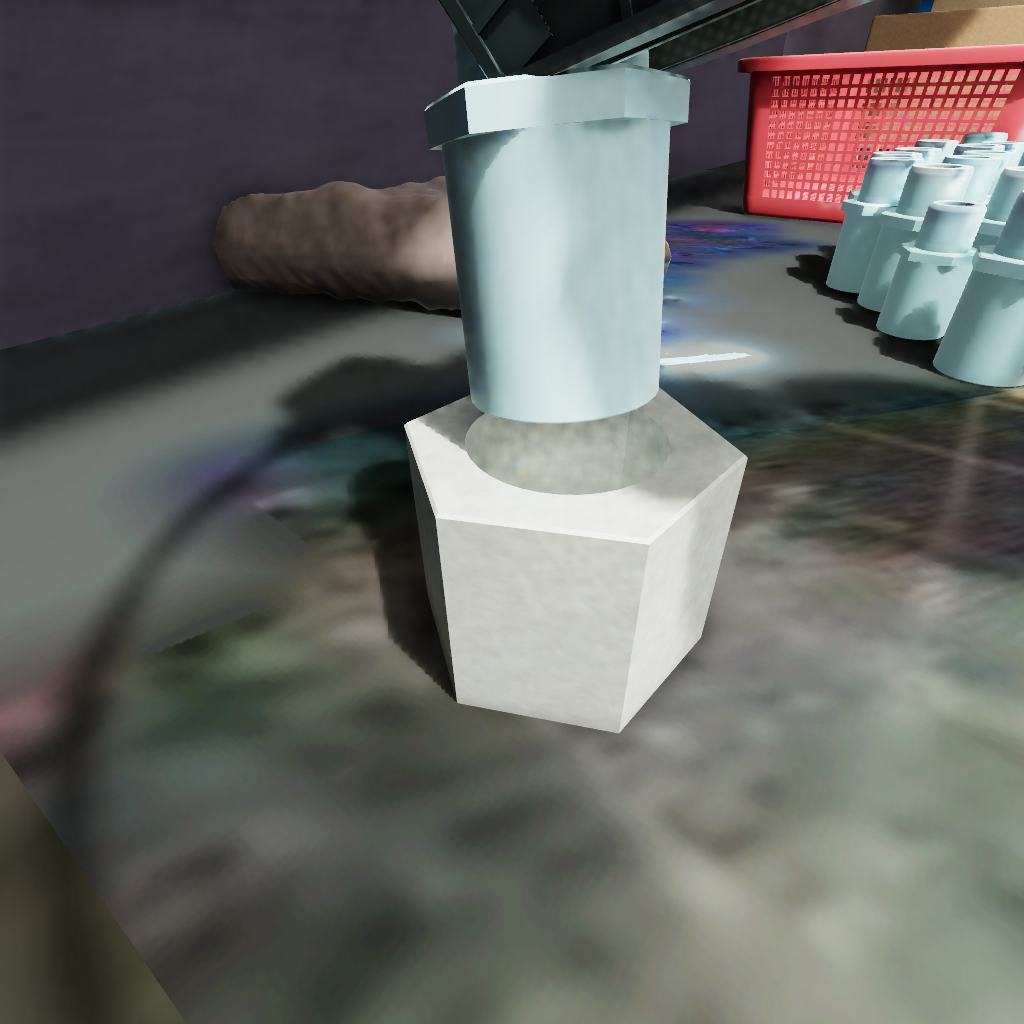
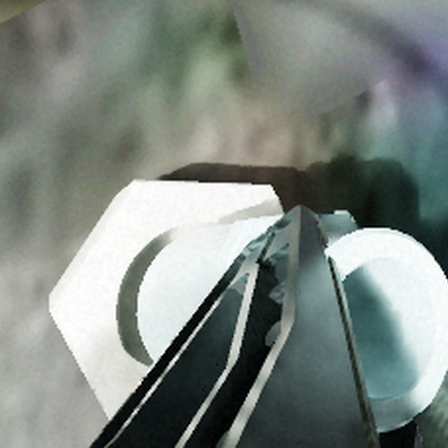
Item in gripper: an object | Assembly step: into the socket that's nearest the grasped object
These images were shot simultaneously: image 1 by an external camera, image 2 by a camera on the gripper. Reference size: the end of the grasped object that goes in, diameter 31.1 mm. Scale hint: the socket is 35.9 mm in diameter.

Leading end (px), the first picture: [563, 392]
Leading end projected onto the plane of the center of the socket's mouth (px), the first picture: [561, 437]
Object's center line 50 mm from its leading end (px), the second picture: [340, 321]
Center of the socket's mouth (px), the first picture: [566, 437]
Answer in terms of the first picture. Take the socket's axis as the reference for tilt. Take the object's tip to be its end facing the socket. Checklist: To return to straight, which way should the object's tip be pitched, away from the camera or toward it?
The tip should be pitched 7° away from the camera.
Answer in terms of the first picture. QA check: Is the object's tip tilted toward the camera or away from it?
The tip is tilted 7° toward the camera.
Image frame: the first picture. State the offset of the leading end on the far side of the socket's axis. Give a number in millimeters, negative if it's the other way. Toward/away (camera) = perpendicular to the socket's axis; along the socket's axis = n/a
0.0
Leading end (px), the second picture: [212, 304]
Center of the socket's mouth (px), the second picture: [202, 305]
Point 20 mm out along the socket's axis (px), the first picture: [571, 325]
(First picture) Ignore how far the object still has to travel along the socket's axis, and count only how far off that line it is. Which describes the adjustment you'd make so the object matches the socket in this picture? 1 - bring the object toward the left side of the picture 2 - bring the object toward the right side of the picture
2
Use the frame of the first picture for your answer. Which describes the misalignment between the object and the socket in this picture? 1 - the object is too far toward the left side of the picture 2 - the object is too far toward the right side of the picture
1
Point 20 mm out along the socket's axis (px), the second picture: [224, 313]
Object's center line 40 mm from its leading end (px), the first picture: [552, 104]
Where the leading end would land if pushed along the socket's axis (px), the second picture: [204, 301]
